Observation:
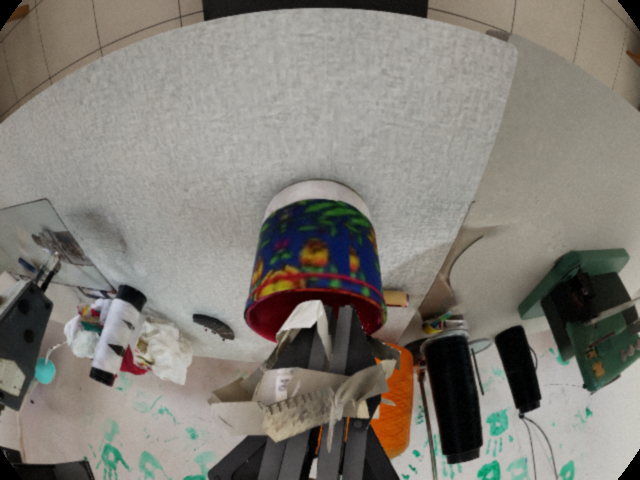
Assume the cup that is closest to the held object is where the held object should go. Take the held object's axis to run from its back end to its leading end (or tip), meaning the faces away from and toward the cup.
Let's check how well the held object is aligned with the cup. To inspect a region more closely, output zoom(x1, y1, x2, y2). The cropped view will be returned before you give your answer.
zoom(190, 110, 530, 450)
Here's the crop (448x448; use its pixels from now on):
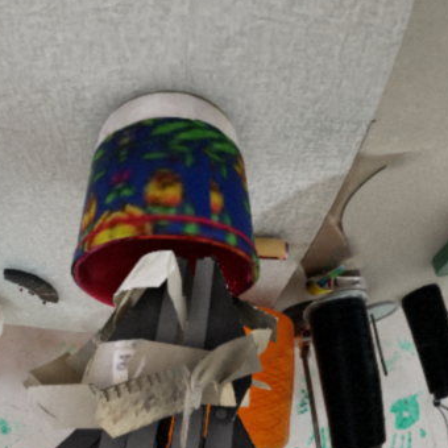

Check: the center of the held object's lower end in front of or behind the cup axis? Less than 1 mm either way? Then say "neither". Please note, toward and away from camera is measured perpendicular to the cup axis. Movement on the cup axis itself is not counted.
in front

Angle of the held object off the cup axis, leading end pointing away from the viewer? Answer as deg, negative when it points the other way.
6
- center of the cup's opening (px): x=165, y=282
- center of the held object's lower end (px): x=185, y=304
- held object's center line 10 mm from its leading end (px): x=185, y=328
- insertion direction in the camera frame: [0.00, -0.72, 0.69]
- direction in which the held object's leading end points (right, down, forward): [0.02, -0.65, 0.76]
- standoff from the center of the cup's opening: 16.0 mm
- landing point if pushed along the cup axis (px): x=184, y=267
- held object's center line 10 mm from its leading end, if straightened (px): x=186, y=329
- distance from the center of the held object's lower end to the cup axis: 15.7 mm
